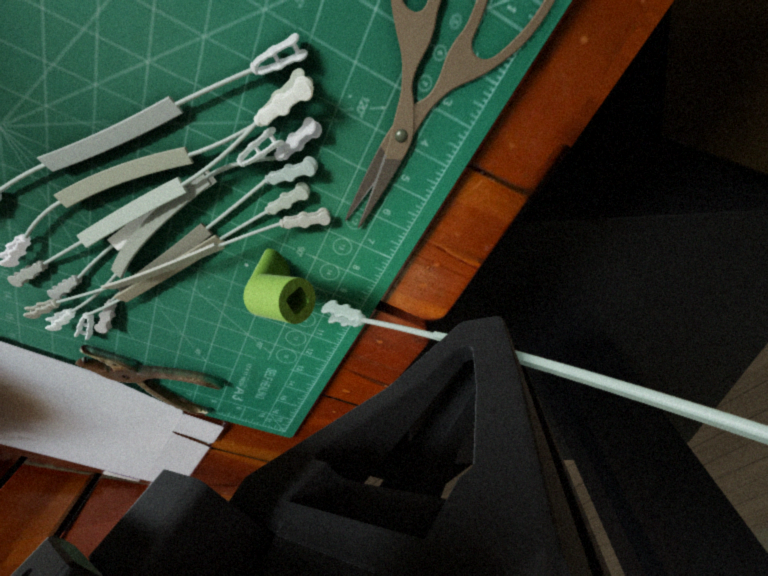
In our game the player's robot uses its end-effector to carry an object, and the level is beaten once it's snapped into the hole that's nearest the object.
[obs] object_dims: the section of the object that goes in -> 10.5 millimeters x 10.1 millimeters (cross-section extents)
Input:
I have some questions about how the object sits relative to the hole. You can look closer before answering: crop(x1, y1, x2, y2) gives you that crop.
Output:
crop(270, 260, 390, 380)
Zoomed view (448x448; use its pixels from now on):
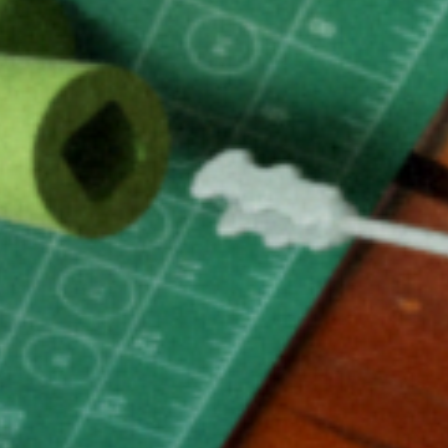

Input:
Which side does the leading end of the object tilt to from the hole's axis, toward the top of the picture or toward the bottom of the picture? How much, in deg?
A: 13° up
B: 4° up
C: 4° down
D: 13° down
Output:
B

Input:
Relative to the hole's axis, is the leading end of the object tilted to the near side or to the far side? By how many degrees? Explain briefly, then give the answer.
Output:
If it were straight, the object would be seen about 44° from end-on
It's seen about 34° from end-on
Its rear end leans 44 - 34 = 10° to the near side, so its leading end points to the far side
Final answer: far side, 10°

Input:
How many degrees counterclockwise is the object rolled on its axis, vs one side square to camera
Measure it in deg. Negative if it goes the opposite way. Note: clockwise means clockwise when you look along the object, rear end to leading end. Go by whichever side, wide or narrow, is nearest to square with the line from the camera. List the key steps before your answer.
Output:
Across its leading end, its midline runs from (200, 205) to (238, 172)
Square to the camera, that would run from (210, 214) to (228, 163)
So it's rolled about 34° clockwise
Final answer: -34

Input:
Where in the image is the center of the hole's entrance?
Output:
(104, 152)

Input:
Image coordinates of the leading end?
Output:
(219, 188)

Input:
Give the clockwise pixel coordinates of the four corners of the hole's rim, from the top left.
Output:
(57, 148), (114, 95), (149, 156), (95, 210)

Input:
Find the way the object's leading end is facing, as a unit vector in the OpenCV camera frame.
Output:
[-0.65, -0.13, 0.75]

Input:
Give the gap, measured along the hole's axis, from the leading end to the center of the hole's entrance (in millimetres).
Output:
27.6 mm

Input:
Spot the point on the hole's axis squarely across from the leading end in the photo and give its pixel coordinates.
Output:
(222, 172)

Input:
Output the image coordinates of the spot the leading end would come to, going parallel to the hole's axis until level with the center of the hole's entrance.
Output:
(102, 168)

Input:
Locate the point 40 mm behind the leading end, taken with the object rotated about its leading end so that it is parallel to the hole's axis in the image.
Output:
(429, 226)

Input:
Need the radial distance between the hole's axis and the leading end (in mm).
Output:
2.5 mm
